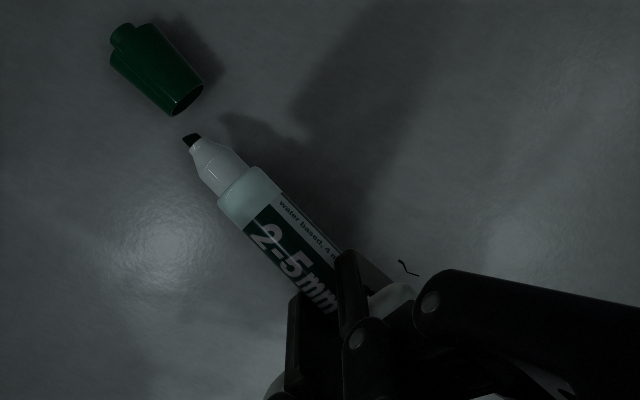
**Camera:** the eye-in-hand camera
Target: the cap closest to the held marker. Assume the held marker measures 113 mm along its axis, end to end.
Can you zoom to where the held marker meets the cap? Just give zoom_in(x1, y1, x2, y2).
zoom_in(90, 70, 260, 240)
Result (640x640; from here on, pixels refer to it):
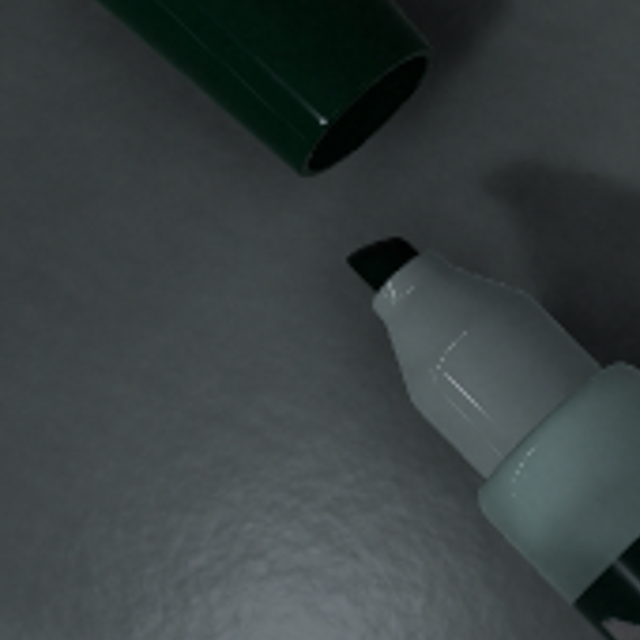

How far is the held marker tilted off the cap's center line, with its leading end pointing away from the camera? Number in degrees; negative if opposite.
+5

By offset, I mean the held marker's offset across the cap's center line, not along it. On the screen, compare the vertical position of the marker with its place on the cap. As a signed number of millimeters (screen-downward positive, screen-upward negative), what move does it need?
-8 mm

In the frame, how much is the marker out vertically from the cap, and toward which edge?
8 mm, toward the bottom edge

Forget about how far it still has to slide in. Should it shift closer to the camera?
No
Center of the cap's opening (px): (368, 113)
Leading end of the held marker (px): (358, 244)
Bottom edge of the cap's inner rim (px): (309, 170)
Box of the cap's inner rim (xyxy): [308, 56, 427, 170]
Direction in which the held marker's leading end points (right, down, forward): [-0.70, -0.72, -0.04]
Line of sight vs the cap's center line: 78 deg
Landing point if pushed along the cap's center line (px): (289, 176)
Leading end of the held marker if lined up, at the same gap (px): (434, 179)
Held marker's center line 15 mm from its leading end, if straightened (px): (491, 374)
